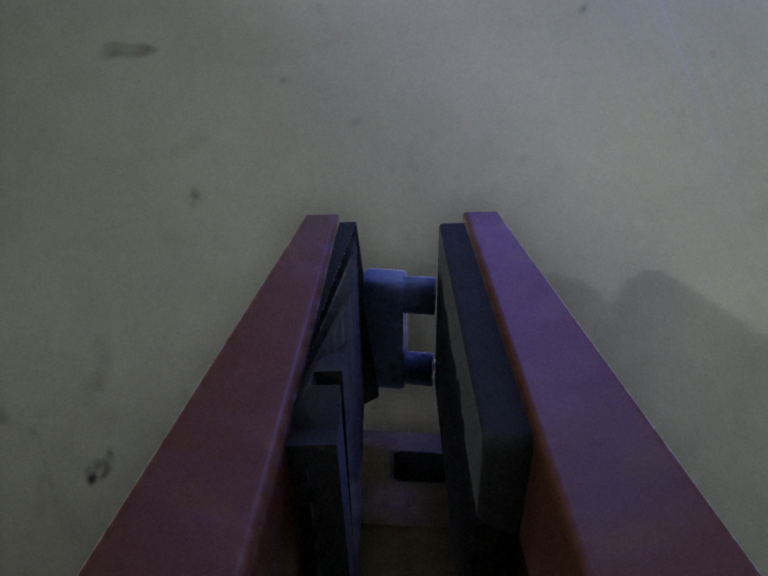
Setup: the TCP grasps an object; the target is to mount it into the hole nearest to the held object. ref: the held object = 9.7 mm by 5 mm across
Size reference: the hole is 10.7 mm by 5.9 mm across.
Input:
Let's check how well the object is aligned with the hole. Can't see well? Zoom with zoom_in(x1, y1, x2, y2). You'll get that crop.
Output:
zoom_in(250, 190, 620, 560)
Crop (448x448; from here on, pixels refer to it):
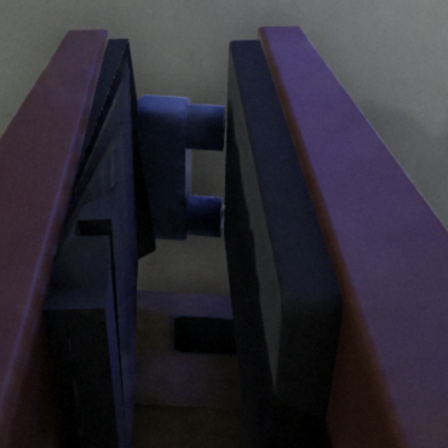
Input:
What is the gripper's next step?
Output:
Tilt the object's rear end 4.9° right and 12.1° farther from the camera, pivoting on its leading end. Turn it 9.7° counterclockwise, as seen from its rear end. Shift the object 5.9 mm right and 6.4 mm closer to the camera. Then guide it straight in.
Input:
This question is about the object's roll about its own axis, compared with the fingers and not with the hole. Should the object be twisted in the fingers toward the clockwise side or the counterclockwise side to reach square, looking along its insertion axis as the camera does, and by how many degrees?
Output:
the counterclockwise side, 8.3 degrees
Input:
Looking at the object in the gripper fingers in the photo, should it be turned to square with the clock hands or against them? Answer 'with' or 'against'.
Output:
against
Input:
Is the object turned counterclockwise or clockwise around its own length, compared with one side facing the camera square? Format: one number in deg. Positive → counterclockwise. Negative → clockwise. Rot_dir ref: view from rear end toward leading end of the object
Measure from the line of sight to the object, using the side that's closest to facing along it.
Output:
-8.6
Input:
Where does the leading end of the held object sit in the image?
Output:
(181,232)
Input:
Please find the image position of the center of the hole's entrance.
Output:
(218,335)
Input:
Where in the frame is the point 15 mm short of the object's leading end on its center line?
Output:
(179,129)
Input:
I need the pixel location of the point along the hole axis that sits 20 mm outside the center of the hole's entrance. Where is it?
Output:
(240,182)
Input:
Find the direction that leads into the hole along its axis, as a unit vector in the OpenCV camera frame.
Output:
[-0.08, 0.93, 0.37]
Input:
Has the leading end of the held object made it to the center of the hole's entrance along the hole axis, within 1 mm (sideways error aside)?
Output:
no
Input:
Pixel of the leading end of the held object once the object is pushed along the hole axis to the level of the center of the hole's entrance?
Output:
(174,293)
